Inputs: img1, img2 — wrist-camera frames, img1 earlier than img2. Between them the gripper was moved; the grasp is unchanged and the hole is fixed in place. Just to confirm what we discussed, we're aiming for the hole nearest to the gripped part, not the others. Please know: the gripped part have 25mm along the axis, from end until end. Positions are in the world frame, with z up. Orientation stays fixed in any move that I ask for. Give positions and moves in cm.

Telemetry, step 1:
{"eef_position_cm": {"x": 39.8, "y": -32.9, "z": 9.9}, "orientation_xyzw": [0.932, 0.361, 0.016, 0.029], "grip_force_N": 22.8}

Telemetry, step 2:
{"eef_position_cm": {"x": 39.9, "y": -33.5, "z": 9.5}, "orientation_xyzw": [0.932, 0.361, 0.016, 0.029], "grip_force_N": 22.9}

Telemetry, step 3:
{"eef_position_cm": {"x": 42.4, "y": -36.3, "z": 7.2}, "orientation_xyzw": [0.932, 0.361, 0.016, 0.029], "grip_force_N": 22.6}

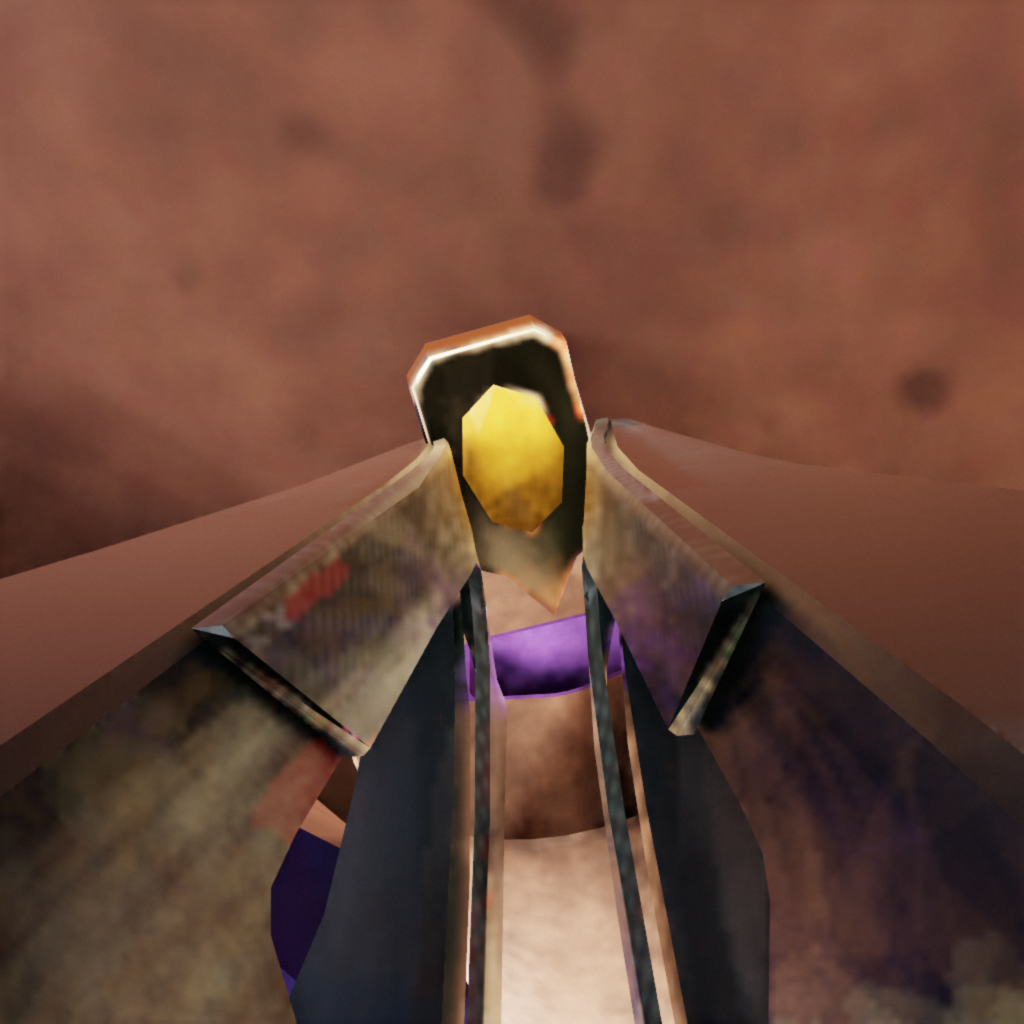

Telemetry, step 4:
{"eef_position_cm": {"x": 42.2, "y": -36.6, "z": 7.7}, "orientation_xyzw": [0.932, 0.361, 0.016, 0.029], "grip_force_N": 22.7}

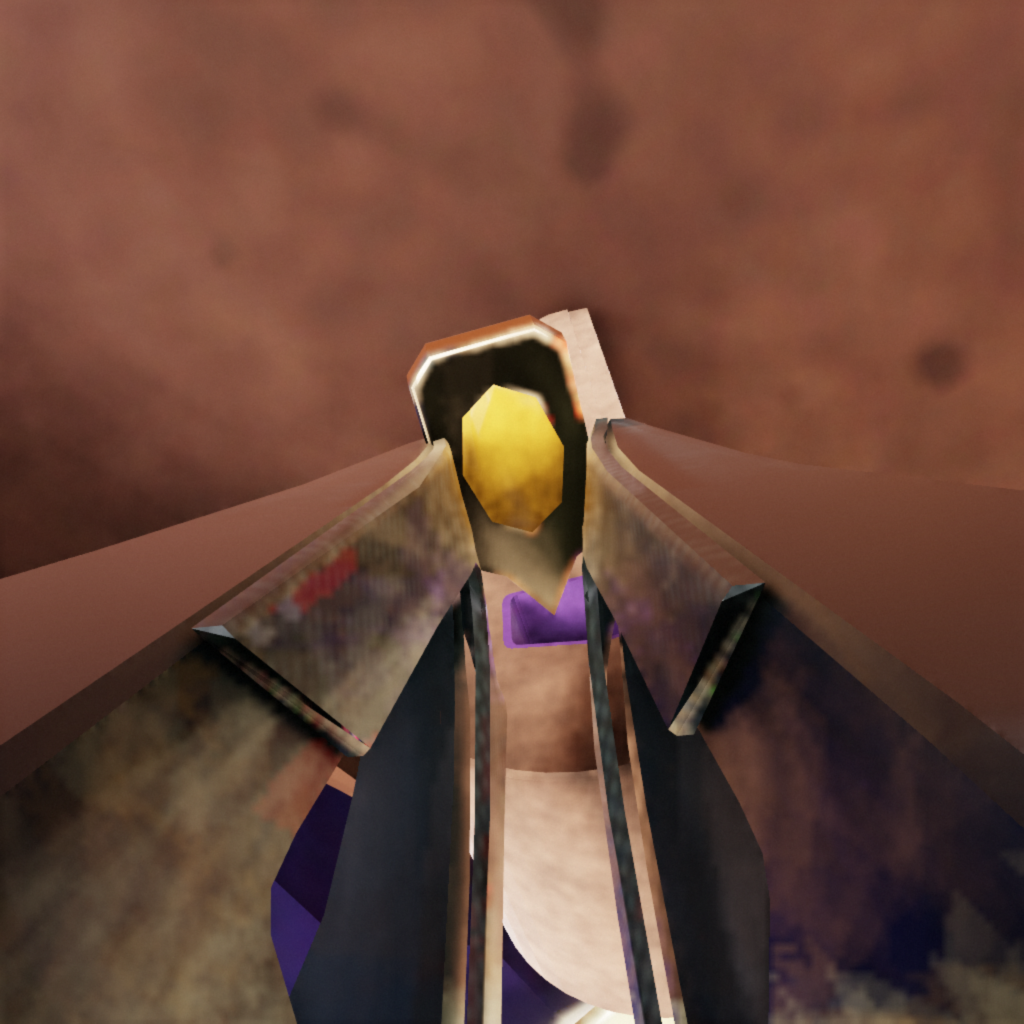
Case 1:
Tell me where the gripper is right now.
{"x": 42.2, "y": -36.6, "z": 7.7}
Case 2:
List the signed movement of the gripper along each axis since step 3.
{"x": -0.2, "y": -0.3, "z": 0.5}
